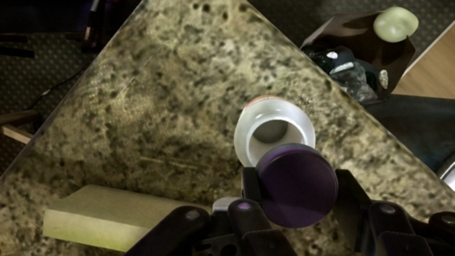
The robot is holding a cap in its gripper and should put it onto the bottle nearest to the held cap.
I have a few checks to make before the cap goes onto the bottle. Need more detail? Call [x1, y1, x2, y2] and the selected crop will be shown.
[180, 80, 350, 250]
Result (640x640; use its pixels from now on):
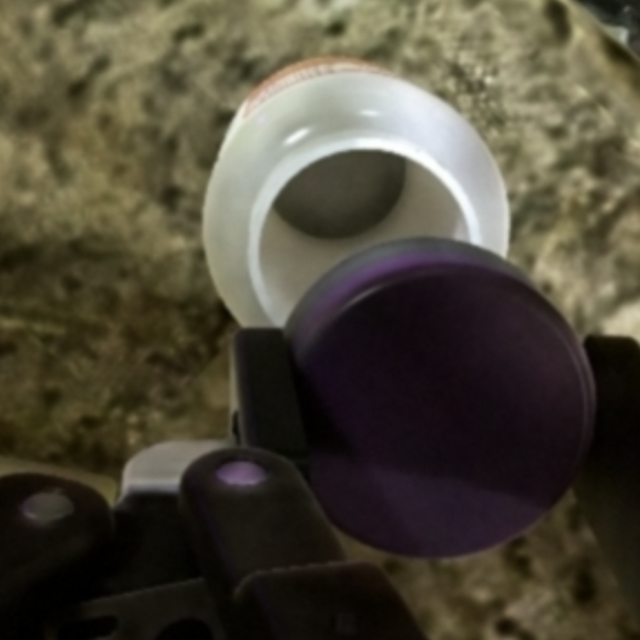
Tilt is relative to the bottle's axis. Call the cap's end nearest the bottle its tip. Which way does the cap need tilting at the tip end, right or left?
Right
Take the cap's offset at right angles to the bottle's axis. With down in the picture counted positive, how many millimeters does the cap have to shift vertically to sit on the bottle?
-13 mm
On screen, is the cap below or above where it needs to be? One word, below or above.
below
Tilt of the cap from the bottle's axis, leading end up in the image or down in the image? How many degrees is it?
5 degrees up
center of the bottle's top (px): (364, 253)
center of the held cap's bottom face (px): (419, 378)
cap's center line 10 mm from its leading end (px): (433, 407)
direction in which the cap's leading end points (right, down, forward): [0.00, -0.22, 0.98]
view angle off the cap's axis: 24 degrees
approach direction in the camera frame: [0.07, -0.13, 0.99]
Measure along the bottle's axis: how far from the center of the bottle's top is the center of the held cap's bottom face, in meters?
Hard to tell when looking along the axis: roughly 0.006 to 0.026 m. A side view would help.
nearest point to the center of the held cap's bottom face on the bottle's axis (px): (373, 279)
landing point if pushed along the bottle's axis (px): (405, 342)
